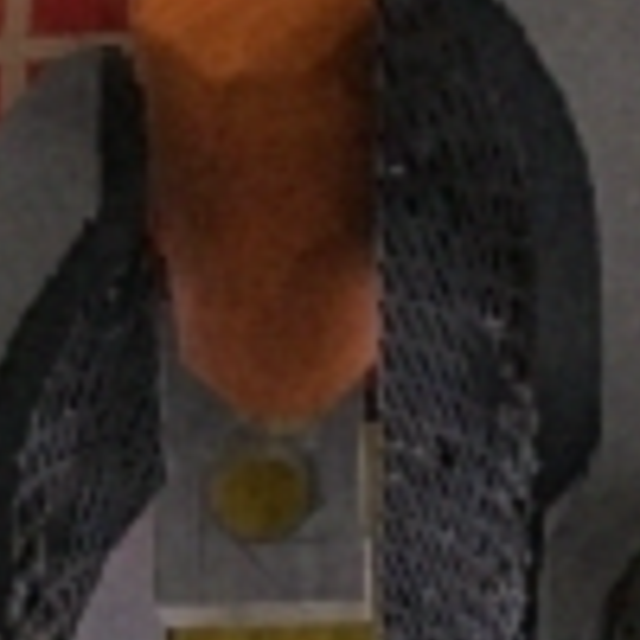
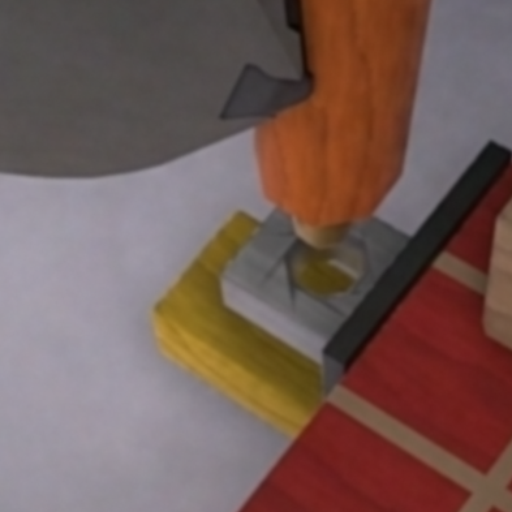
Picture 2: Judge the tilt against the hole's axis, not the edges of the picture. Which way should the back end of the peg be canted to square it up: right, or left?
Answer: It should be canted left.
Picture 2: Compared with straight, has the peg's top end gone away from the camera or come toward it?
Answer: Toward
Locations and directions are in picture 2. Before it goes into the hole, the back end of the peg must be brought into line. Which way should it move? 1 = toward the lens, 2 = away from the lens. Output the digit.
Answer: 2
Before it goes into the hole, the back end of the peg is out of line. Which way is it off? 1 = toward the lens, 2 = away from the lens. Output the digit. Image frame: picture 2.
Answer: 1
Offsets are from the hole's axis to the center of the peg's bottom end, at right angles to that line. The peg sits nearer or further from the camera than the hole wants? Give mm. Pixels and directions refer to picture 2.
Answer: Nearer, 3.6 mm.
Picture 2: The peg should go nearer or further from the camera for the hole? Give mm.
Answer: Further, 3.6 mm.
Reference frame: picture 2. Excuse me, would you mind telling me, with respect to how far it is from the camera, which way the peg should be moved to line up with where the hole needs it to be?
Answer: Farther from the camera
